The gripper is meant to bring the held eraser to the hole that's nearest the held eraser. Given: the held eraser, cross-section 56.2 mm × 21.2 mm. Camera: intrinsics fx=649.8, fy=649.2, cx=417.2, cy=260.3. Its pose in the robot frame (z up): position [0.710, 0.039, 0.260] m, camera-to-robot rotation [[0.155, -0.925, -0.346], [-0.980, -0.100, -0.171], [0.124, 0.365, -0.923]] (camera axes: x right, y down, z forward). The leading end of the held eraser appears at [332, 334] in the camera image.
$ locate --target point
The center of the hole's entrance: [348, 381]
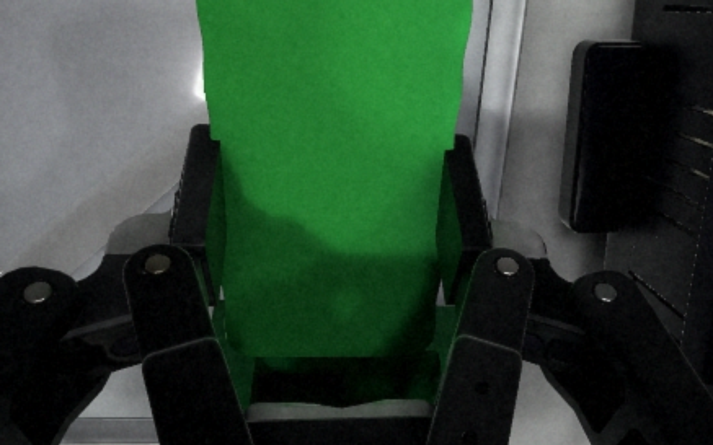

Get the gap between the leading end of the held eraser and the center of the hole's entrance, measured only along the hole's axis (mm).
17
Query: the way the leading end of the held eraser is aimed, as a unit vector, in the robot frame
[-0.98, -0.09, -0.18]
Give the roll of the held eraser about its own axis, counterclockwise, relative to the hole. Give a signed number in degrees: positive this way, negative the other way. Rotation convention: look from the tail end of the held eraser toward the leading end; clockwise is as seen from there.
1
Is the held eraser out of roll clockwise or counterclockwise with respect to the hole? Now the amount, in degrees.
1° counterclockwise
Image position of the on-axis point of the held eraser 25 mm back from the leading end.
[333, 260]
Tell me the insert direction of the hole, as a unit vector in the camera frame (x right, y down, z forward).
[-0.14, 0.59, 0.79]
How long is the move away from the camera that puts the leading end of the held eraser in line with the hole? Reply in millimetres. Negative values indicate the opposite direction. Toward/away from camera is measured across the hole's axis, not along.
-6
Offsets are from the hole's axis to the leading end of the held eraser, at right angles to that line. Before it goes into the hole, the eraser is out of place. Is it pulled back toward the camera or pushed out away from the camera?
Pushed out
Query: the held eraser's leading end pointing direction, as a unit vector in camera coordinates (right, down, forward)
[-0.08, 0.85, 0.52]
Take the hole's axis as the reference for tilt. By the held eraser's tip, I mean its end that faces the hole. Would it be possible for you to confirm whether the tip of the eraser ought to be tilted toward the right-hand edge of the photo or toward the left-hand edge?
It ought to be tilted toward the left-hand edge.
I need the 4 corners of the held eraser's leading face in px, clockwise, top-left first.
[247, 313], [413, 312], [422, 357], [239, 359]
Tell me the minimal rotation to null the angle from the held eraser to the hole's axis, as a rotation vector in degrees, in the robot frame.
[2, -22, -1]
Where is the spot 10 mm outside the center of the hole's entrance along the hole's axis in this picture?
[350, 366]
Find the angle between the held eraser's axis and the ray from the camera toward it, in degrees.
52
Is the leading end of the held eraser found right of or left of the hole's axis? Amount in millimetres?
6 mm left
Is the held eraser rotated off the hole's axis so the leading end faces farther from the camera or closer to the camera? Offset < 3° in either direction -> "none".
closer
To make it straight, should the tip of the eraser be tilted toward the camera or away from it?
The tip should be tilted 22° away from the camera.
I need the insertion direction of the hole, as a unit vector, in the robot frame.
[-0.84, -0.06, -0.53]
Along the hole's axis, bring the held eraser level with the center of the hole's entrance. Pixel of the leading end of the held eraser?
[330, 363]
